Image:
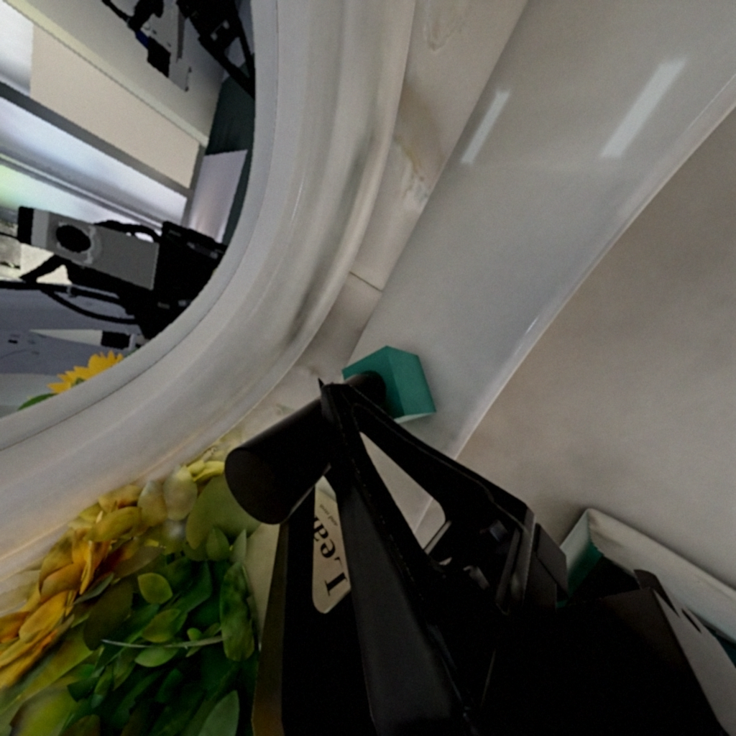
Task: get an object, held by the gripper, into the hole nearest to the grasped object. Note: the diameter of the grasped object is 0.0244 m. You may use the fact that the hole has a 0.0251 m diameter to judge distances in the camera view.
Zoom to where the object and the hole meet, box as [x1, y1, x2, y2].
[160, 290, 430, 560]
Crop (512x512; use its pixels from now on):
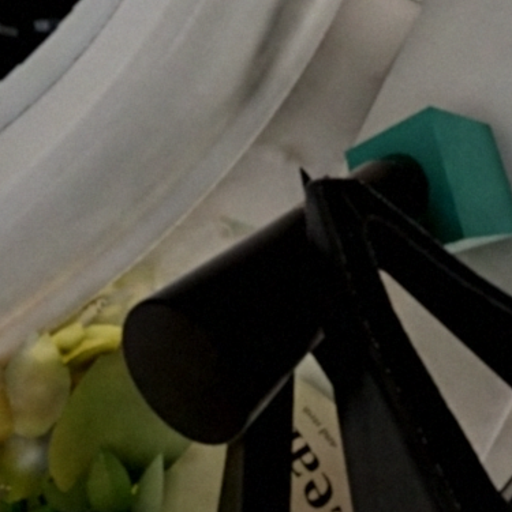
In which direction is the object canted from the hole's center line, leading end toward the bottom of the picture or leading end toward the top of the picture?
up
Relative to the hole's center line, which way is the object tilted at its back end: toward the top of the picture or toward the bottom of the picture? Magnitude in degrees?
down, 20.5 degrees
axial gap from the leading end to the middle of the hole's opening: 5.9 mm
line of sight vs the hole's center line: 39.1 degrees
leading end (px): (385, 198)
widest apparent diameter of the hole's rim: 81 px
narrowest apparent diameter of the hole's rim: 62 px
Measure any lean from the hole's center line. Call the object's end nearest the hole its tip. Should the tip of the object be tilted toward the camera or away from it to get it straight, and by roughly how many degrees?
Toward the camera, 15.6°
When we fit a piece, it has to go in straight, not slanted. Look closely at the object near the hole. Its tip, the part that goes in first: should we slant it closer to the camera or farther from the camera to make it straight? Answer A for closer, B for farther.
A
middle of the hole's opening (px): (395, 192)
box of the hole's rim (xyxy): [366, 152, 428, 233]
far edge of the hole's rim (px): (366, 191)
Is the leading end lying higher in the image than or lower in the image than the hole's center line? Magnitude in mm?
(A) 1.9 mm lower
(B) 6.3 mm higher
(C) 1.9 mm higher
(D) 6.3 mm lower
A
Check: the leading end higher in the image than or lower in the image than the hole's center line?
lower
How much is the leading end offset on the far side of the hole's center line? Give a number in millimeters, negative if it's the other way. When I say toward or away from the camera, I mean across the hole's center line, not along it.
-0.8
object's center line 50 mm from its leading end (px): (281, 287)
